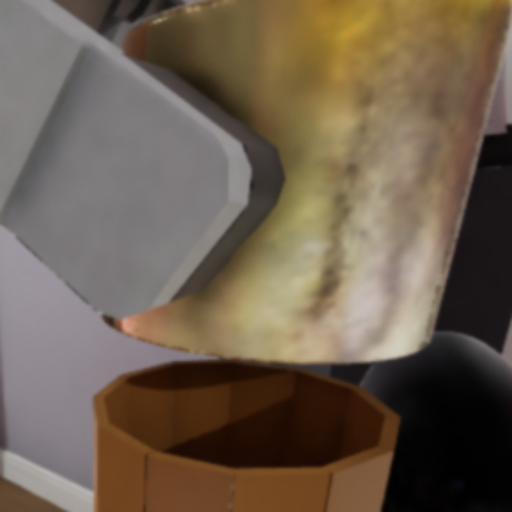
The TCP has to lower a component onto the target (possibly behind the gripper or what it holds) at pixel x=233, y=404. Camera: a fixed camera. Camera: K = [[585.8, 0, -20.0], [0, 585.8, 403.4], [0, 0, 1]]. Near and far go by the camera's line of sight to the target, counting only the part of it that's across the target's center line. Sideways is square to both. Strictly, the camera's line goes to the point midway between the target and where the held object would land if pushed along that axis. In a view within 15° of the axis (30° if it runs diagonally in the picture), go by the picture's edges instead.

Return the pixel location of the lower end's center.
[249, 320]
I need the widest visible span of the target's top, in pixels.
309 px
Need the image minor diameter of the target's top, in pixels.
111 px
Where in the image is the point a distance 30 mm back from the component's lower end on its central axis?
[289, 69]
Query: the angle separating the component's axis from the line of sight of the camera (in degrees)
77 degrees
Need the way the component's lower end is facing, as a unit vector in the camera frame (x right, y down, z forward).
[0.02, 0.93, 0.37]
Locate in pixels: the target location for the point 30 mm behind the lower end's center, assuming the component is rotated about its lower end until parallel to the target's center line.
[275, 70]
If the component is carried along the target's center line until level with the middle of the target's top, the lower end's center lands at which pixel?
[245, 368]
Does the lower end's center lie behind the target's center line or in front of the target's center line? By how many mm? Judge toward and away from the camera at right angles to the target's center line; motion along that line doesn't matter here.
behind, 13.4 mm
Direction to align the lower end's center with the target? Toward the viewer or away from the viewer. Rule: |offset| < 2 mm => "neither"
toward
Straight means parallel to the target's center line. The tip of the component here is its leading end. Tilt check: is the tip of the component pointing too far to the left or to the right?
left
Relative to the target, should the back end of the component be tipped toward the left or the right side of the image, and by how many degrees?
Toward the left side, 3 degrees
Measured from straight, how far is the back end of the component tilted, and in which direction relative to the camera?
3°, away from the camera
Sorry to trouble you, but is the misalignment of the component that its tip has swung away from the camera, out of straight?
No
